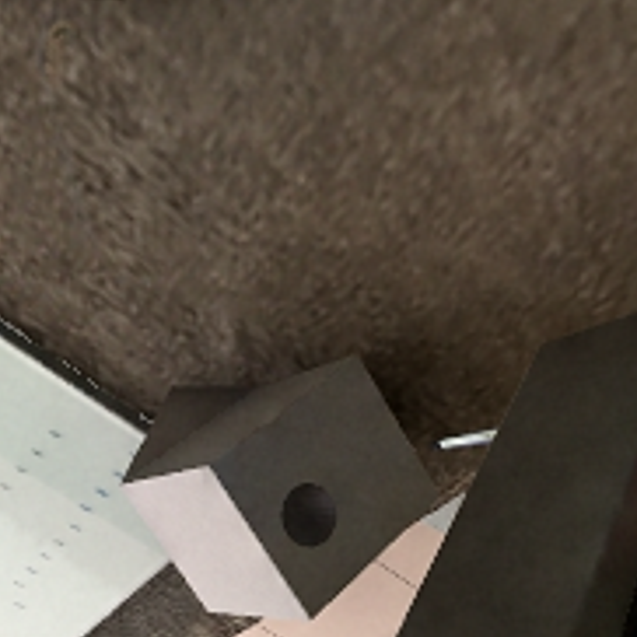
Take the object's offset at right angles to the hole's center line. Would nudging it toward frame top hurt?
Yes
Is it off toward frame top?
Yes
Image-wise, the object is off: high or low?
High
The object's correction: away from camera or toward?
Toward the camera.
